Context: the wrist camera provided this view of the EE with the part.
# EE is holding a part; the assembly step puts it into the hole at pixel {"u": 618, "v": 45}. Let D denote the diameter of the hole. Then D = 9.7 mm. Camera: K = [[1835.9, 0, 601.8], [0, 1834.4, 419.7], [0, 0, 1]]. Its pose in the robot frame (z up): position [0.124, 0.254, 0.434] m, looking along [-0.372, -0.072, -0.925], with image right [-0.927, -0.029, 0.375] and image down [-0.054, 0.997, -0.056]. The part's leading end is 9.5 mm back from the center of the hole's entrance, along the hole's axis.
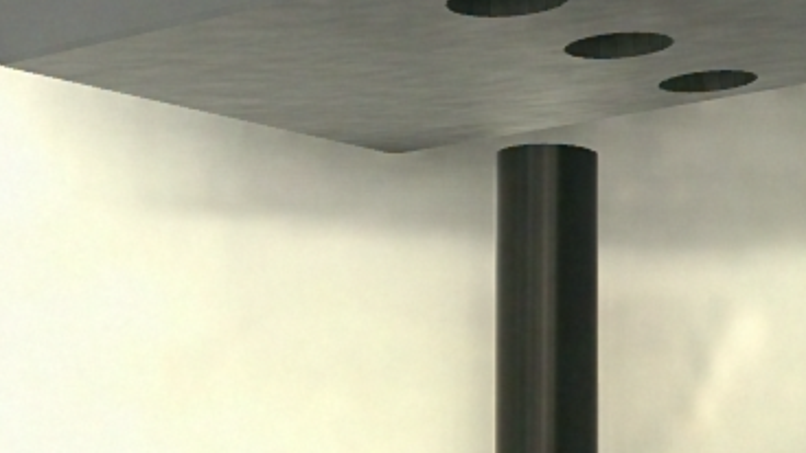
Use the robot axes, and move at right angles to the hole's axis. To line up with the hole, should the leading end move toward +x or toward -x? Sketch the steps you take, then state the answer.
Move to the right ≈ 7.0 mm, along [-0.92, -0.10, 0.38]
Move away from the viewer ≈ 1.8 mm, along [-0.38, -0.04, -0.92]
x: 7.0 × -0.92 + 1.8 × -0.38 = -7.1 mm
So: -x

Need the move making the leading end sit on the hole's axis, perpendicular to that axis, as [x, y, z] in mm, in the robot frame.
[-7.1, -0.8, 1.0]

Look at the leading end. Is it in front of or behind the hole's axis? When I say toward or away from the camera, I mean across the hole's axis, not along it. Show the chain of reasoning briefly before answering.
Leading end at (546, 154), hole at (618, 45)
Gap along the axis ≈ 9.5 mm
Pushed straight in, it lands at (538, 47)
Its miss has a component of 4.7 px toward the viewer
Scale that way ≈ 2.67 px/mm
Offset = 4.7 / 2.67 = 1.8 mm
So: in front

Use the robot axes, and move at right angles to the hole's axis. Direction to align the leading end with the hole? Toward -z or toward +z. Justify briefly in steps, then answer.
Move to the right ≈ 7.0 mm, along [-0.92, -0.10, 0.38]
Move away from the viewer ≈ 1.8 mm, along [-0.38, -0.04, -0.92]
z: 7.0 × 0.38 + 1.8 × -0.92 = 1.0 mm
So: +z

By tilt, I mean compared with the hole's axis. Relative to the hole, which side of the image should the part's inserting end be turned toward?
Left

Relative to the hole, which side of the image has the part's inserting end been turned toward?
Right

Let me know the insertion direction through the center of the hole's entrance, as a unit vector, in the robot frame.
[0.11, -0.99, 0.00]

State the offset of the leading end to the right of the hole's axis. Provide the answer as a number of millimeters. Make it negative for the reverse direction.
-7.0

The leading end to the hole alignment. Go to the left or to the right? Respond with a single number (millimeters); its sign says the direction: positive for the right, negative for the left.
+7.0

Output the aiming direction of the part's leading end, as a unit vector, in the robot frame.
[0.03, -1.00, -0.01]

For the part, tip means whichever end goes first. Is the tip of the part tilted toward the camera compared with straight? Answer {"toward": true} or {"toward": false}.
{"toward": false}

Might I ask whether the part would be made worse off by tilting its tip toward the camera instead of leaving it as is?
No
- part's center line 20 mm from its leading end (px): (546, 383)
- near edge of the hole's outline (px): (619, 32)
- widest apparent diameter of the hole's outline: 110 px
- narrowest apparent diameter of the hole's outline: 26 px
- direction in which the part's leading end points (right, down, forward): [0.00, -1.00, 0.07]
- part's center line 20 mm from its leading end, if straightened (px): (563, 383)
